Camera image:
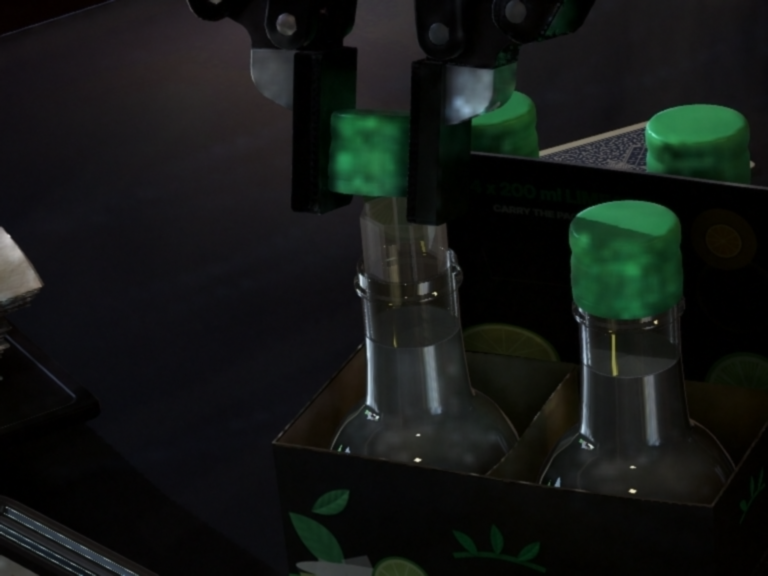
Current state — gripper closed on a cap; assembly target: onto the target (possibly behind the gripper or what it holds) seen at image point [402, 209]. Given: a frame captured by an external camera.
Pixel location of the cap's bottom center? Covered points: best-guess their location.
[381, 191]

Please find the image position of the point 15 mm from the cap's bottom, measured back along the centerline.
[384, 128]

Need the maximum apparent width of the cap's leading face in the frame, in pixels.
107 px

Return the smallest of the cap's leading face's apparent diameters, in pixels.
10 px

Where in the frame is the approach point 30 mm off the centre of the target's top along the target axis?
[391, 91]

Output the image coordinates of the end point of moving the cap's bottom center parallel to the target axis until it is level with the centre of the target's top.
[383, 210]

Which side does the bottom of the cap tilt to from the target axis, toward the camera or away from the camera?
Toward

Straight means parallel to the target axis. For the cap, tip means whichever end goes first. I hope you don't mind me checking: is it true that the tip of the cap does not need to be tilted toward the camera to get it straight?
Yes

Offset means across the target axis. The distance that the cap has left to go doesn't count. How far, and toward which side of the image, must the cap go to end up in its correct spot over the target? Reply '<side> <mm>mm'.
right 4.5mm

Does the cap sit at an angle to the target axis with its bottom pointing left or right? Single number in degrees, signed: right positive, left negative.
-7.6
